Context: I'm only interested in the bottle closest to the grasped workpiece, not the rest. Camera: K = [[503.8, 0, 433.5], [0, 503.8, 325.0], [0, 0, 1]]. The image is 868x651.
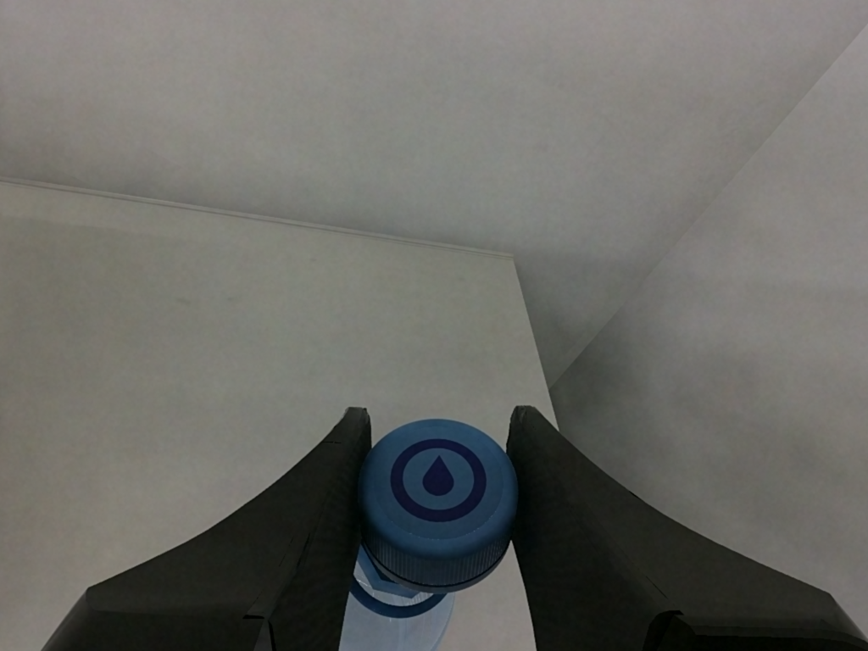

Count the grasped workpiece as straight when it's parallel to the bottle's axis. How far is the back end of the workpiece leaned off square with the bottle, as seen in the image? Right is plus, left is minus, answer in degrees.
-14°

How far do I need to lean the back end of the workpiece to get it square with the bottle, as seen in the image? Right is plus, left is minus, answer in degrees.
14°

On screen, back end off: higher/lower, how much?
Higher, 11°

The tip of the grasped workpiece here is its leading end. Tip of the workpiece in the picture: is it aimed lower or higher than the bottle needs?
lower

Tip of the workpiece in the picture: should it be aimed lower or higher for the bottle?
higher

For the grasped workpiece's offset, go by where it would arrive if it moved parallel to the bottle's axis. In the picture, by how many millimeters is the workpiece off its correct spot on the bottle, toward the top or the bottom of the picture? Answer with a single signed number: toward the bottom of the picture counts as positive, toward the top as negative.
+3.3 mm

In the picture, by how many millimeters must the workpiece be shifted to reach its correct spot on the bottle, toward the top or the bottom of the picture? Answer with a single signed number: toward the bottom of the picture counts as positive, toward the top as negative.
-3.3 mm
